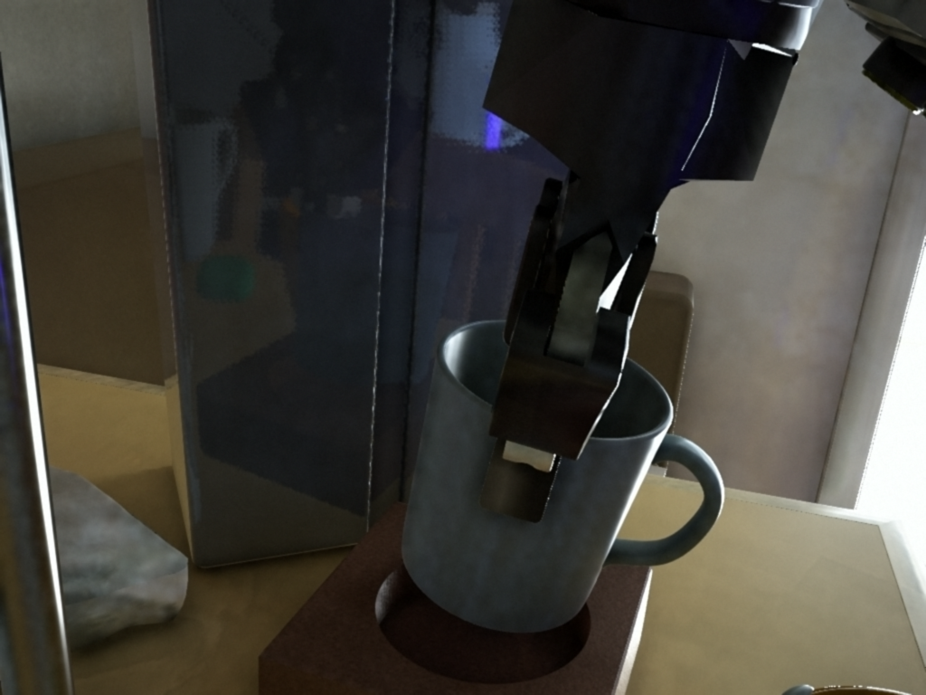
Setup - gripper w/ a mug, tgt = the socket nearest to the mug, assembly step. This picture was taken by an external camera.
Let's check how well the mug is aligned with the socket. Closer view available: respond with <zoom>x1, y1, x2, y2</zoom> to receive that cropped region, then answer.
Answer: <zoom>270, 305, 660, 695</zoom>
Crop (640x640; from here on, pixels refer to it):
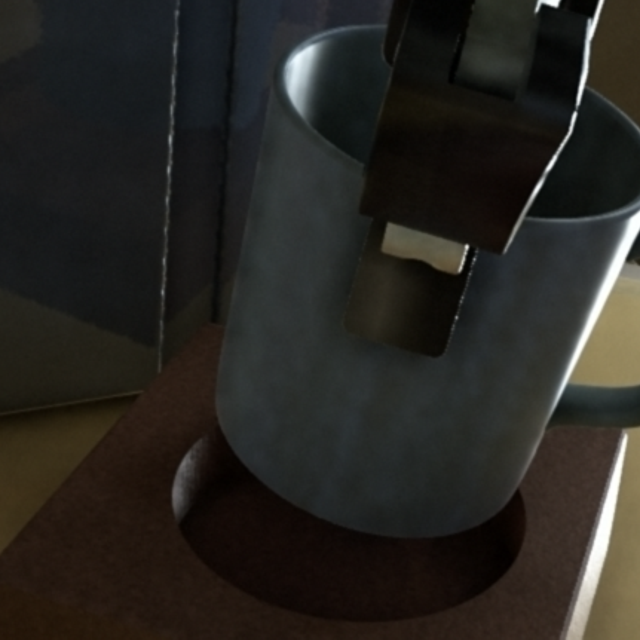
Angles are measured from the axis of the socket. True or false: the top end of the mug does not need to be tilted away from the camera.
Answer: False
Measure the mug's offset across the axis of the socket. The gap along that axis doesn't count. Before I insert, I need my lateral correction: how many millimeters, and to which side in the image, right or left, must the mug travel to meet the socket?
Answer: 2.9 mm, left
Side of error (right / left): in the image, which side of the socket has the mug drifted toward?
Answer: Right
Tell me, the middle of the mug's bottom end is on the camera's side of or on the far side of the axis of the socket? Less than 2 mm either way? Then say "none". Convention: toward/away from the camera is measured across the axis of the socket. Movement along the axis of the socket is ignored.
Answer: far side
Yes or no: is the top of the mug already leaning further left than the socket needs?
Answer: no
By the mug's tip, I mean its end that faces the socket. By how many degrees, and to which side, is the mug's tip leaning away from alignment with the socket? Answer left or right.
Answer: 10 degrees, left
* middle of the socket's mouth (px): x=349, y=497
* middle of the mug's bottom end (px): x=368, y=424
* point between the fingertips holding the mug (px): x=398, y=319
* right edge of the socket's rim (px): x=527, y=516
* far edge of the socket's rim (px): x=359, y=398
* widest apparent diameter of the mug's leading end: 317 px
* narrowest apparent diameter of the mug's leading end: 195 px
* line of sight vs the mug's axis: 53°
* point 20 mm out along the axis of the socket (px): x=356, y=426
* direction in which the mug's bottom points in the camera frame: [-0.23, 0.88, 0.42]
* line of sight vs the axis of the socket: 53°
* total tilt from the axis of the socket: 10°
